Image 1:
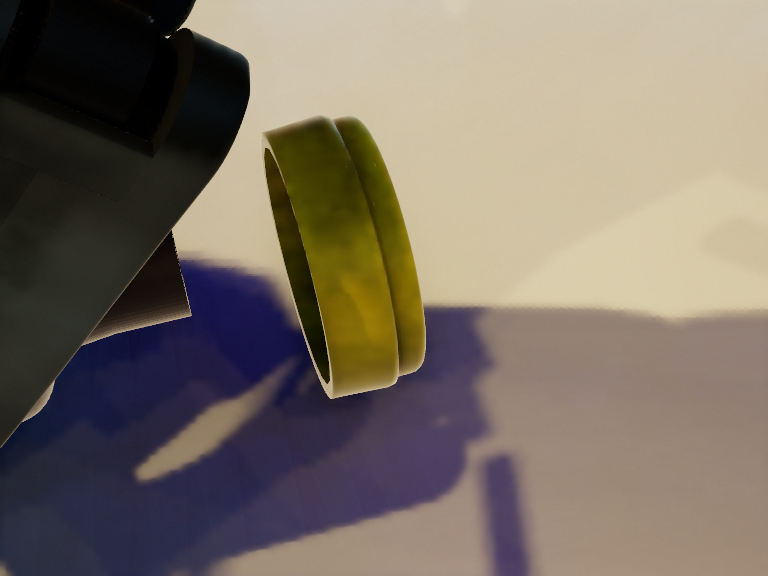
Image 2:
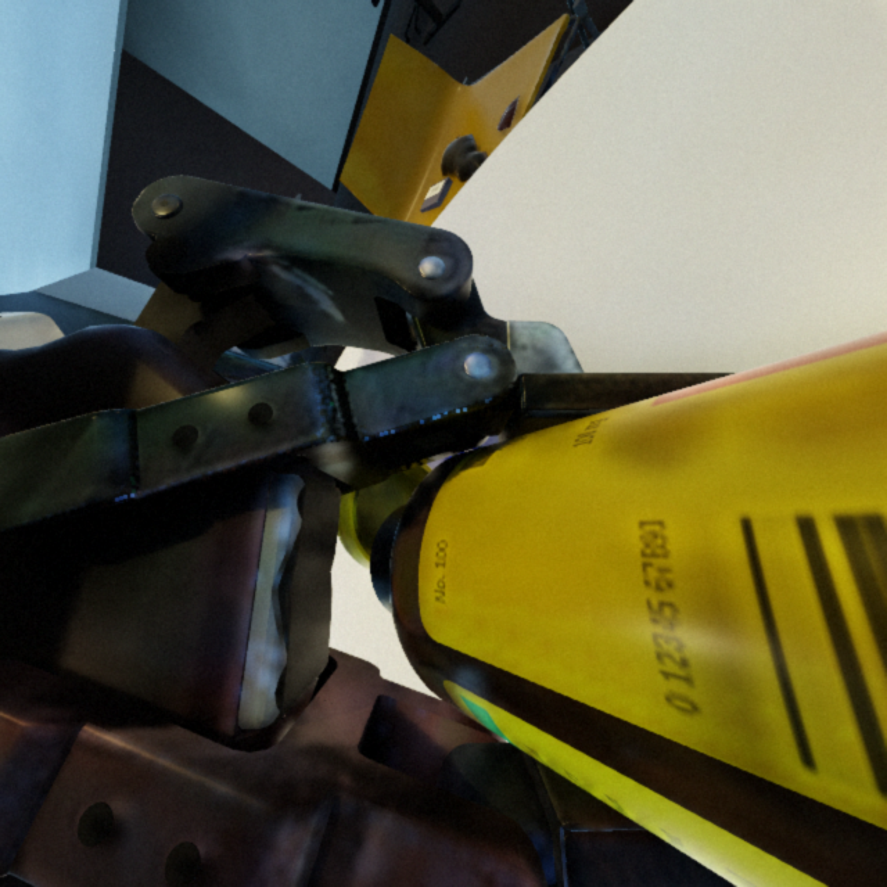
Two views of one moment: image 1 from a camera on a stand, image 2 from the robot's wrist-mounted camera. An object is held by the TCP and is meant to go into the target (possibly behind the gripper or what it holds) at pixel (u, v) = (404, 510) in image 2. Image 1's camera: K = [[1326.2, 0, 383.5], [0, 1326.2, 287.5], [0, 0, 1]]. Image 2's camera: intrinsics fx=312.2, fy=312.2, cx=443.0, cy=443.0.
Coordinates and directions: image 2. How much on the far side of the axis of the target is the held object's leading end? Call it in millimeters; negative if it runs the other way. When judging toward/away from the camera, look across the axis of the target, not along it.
-5.2
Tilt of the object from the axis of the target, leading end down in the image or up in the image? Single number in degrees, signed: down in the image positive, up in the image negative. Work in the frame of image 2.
-1.5
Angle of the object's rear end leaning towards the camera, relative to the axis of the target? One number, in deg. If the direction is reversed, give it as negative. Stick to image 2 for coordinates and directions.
0.8
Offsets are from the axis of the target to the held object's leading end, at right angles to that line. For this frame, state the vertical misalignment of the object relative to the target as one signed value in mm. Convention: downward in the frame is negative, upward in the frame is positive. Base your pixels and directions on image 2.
-14.1 mm
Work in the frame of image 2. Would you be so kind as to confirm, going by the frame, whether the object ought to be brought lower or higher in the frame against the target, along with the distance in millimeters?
Higher, 14.1 mm
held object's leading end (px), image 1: (167, 214)
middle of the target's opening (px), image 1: (296, 266)
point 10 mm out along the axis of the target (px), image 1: (227, 284)
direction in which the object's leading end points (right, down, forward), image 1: [0.96, -0.23, 0.14]
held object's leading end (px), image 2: (420, 557)
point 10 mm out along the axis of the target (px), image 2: (422, 507)
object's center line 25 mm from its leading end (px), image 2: (487, 564)
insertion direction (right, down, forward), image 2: [-0.64, 0.24, 0.73]
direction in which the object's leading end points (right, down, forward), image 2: [-0.63, 0.22, 0.75]
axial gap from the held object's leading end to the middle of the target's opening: 15.5 mm
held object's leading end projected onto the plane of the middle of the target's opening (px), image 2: (391, 556)
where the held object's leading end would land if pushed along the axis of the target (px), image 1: (270, 188)
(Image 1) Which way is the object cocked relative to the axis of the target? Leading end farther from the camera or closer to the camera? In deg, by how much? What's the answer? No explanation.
0.8° closer
